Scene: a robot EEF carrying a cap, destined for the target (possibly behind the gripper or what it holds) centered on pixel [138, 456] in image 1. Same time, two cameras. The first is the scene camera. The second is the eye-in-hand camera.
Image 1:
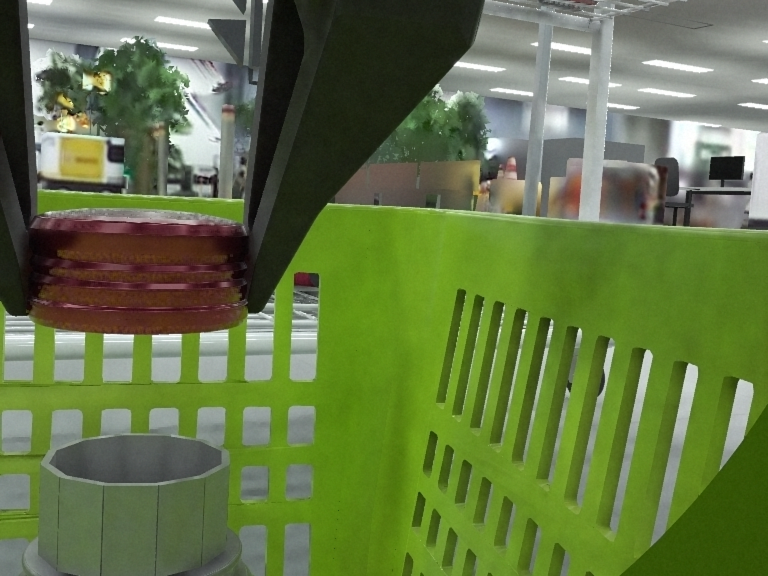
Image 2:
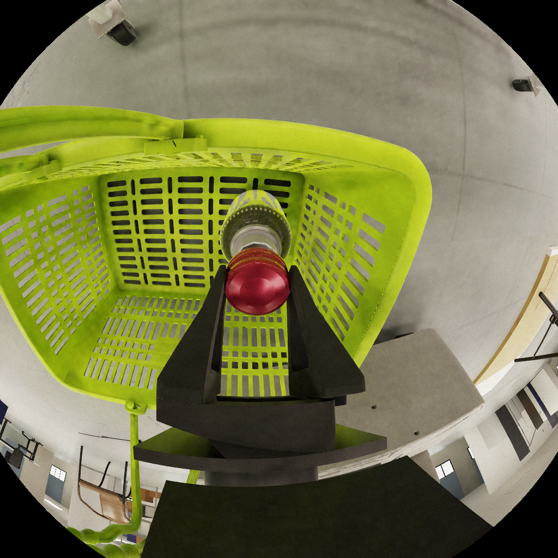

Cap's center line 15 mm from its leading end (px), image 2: (257, 287)
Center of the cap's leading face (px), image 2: (256, 274)
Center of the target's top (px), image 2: (256, 262)

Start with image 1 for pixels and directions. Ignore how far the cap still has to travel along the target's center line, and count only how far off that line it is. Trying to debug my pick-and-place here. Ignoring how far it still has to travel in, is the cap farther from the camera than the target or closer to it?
Farther
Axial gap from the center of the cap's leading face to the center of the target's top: 24.2 mm
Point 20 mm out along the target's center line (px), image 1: (142, 347)
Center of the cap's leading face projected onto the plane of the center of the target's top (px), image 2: (256, 256)
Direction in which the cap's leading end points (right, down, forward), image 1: [-0.06, 0.99, 0.10]
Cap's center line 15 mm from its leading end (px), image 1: (142, 239)

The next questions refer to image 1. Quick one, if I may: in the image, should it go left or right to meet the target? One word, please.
right
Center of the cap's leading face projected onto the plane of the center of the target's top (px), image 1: (135, 449)
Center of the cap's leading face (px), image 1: (139, 320)
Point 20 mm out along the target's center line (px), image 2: (257, 276)
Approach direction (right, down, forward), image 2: [-0.11, -0.53, 0.84]

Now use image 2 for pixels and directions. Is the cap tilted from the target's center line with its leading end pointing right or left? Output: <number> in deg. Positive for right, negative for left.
0
